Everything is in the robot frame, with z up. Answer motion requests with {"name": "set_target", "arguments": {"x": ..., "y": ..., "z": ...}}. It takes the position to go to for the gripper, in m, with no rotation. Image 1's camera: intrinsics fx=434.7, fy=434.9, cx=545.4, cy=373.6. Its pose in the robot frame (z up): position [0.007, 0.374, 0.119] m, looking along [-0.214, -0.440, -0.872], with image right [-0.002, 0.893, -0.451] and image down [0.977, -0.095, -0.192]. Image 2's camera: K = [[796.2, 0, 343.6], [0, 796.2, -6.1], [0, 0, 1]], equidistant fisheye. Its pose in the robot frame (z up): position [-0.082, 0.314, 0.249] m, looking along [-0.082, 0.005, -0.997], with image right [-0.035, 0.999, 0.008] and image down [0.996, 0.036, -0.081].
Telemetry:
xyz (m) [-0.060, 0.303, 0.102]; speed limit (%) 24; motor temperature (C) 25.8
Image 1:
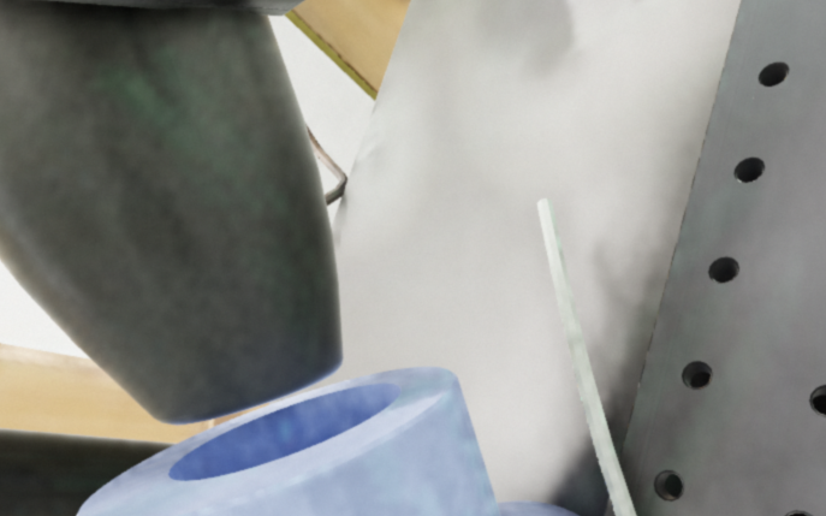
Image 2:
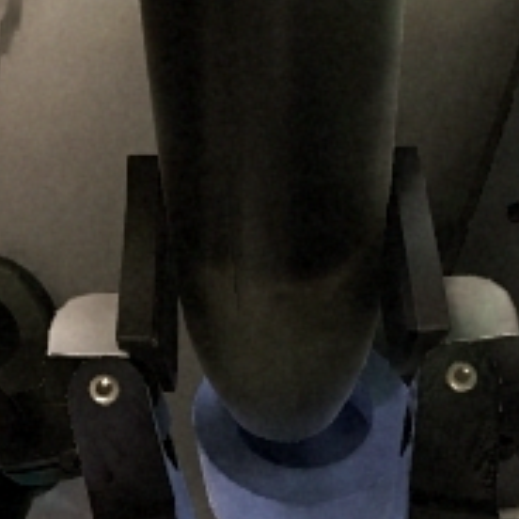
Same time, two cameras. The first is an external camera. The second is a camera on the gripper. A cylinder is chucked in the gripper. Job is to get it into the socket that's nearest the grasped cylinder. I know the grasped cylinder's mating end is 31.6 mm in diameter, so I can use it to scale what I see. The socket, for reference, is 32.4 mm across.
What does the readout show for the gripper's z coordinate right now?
0.102
